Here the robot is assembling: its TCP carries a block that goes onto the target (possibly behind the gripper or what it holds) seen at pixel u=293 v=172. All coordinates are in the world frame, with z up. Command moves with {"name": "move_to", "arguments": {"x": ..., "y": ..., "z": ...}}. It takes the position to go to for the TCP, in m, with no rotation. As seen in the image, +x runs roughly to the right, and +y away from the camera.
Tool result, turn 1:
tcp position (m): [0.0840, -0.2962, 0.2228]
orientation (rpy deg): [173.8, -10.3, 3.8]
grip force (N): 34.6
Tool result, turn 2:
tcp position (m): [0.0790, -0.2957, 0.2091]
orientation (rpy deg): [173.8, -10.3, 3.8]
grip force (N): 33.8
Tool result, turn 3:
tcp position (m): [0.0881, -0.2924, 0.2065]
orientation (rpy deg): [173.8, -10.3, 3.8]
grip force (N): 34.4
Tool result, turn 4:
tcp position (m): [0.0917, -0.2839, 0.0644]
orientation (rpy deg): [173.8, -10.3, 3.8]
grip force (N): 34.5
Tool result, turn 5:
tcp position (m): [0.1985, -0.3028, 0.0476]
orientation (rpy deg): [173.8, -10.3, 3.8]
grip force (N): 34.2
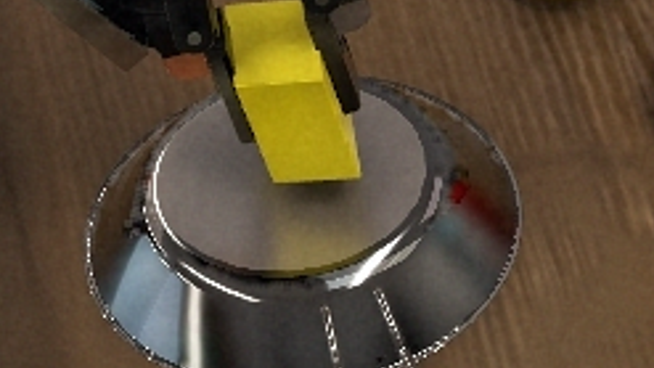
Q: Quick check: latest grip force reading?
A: 34.2 N
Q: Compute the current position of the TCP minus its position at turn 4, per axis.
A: [0.1068, -0.0189, -0.0168]
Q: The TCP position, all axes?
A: [0.1985, -0.3028, 0.0476]
